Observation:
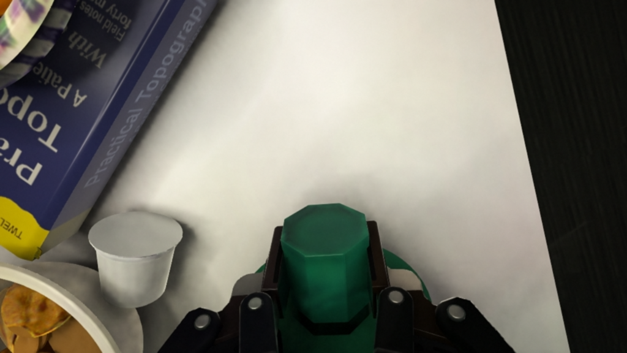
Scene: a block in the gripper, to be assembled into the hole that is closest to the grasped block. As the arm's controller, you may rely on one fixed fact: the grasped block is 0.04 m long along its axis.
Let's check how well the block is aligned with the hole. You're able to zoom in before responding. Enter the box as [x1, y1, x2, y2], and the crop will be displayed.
[250, 143, 460, 353]
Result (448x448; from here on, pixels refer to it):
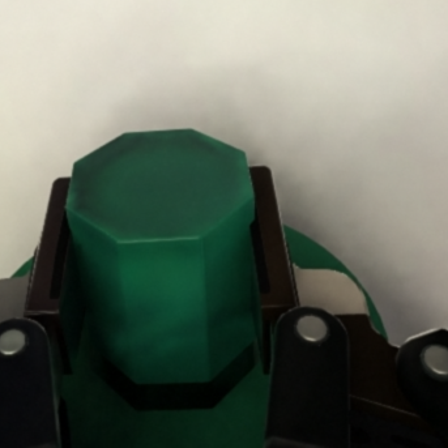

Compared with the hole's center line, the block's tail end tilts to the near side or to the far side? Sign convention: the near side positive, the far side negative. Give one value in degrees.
-1

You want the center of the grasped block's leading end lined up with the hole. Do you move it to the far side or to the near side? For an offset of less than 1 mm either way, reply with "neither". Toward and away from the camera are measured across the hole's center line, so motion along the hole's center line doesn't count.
near side

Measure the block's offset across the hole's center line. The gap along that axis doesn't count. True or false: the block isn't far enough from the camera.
False
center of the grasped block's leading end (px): (171, 315)
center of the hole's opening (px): (172, 335)
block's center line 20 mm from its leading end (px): (164, 249)
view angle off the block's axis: 43°
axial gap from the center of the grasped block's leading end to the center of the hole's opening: 0.30 cm
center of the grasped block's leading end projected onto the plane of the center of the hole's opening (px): (172, 324)
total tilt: 1°
